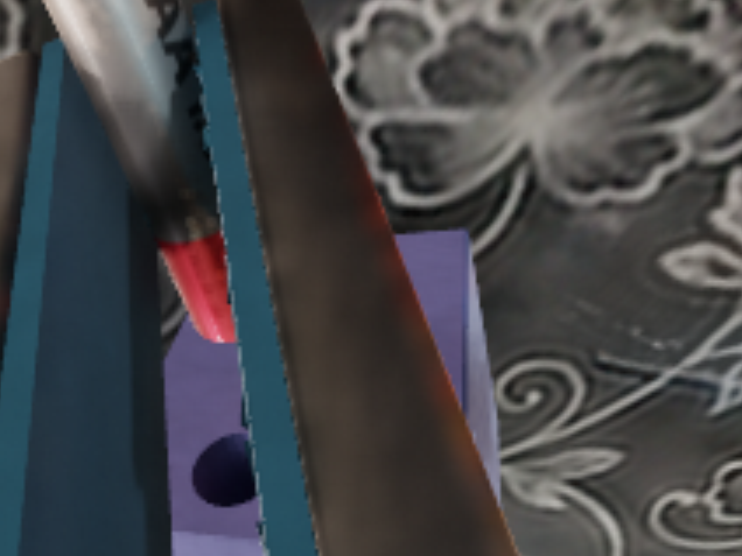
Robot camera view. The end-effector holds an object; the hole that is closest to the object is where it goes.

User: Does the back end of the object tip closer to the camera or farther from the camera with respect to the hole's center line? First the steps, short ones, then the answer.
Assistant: Leading end at [244, 317]
30 mm back along its center line: [137, 56]
If it were straight, that would be at [151, 47]
The difference has a component of 3.1 px closer to the camera
At about 2.81 px/mm, that's 3.1 / 2.81 = 1.1 mm
Its back end leans asin(1.1 / 30) = 2° that way, so its leading end points farther from the camera
Final answer: Closer

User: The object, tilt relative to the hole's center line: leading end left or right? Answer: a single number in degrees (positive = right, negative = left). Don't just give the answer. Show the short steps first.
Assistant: Leading end at [244, 317]
30 mm back along its center line: [137, 56]
If it were straight, that would be at [151, 47]
The difference has a component of 16.8 px left
At about 11.69 px/mm, that's 16.8 / 11.69 = 1.4 mm
Its back end leans asin(1.4 / 30) = 3° that way, so its leading end points right
Final answer: 3

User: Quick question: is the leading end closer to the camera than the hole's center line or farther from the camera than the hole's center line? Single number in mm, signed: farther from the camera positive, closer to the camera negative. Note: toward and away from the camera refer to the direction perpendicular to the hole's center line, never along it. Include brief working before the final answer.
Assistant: Leading end at [244, 317], hole at [234, 467]
Gap along the axis ≈ 21.9 mm
Pushed straight in, it lands at [294, 460]
Its miss has a component of 15.1 px closer to the camera
Scale that way ≈ 6.49 px/mm
Offset = 15.1 / 6.49 = 2.3 mm
Final answer: -2.3

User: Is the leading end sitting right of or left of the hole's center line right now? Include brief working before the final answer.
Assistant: Leading end at [244, 317], hole at [234, 467]
Gap along the axis ≈ 21.9 mm
Pushed straight in, it lands at [294, 460]
Its miss has a component of 58.5 px right
Scale that way ≈ 8.34 px/mm
Offset = 58.5 / 8.34 = 7.0 mm
Final answer: Right

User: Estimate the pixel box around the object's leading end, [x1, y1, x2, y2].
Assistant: [198, 285, 291, 352]

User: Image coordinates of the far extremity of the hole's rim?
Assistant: [224, 436]

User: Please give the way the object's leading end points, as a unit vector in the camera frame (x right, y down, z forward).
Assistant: [0.33, 0.81, 0.48]

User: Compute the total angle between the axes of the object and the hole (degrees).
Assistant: 3
